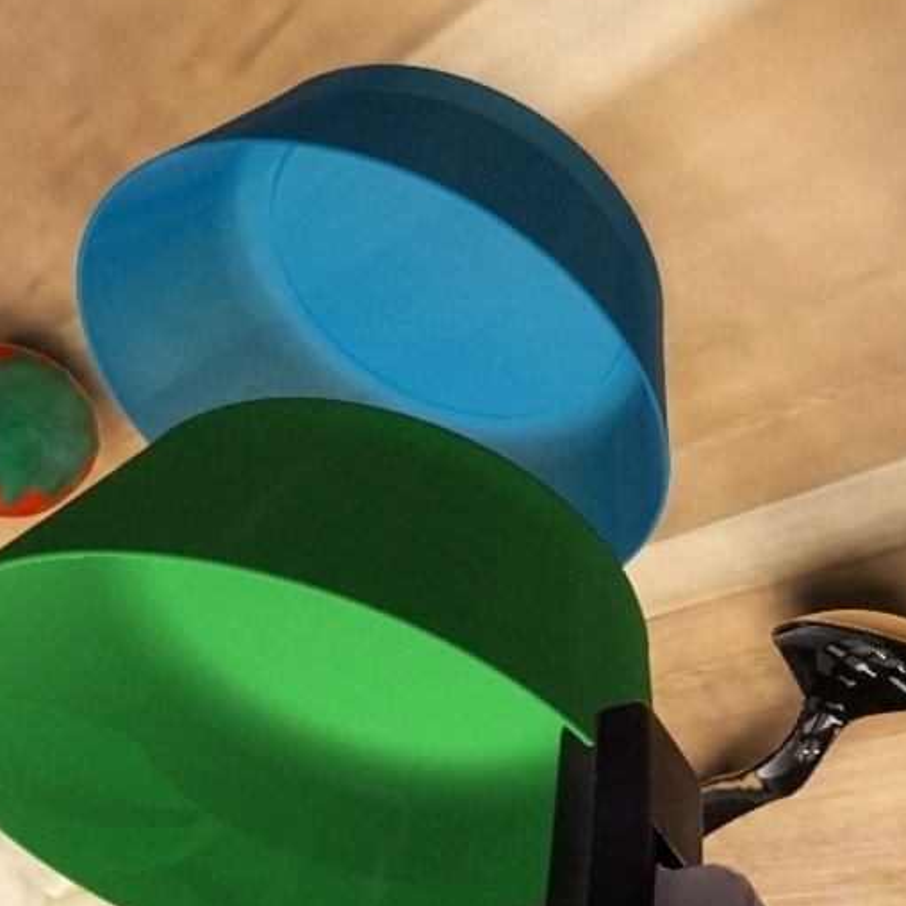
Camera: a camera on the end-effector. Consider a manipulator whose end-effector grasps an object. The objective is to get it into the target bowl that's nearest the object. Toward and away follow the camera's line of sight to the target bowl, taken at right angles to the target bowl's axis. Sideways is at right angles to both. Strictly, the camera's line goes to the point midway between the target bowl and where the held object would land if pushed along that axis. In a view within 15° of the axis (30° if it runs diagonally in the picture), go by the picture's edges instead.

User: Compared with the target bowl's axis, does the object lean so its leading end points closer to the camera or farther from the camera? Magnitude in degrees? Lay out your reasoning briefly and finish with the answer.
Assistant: If it were straight, the object would be seen about 58° from end-on
It's seen about 52° from end-on
Its rear end leans 58 - 52 = 6° closer to the camera, so its leading end points farther from the camera
So: 6° farther

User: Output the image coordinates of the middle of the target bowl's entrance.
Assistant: (377,417)

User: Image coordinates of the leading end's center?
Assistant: (391,606)

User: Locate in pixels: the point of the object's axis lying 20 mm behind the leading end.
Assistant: (354,690)

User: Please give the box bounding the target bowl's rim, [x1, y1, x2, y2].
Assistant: [85, 143, 661, 602]

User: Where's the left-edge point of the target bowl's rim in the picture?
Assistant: (83,269)

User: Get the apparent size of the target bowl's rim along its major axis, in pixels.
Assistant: 627

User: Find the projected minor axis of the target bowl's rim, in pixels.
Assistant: 388

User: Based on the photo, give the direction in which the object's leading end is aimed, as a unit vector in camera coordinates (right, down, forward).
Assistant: [0.17, -0.74, 0.65]

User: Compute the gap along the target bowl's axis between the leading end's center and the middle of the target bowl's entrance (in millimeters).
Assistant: 39.1

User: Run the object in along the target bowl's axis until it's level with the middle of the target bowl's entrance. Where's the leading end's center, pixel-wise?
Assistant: (459,456)
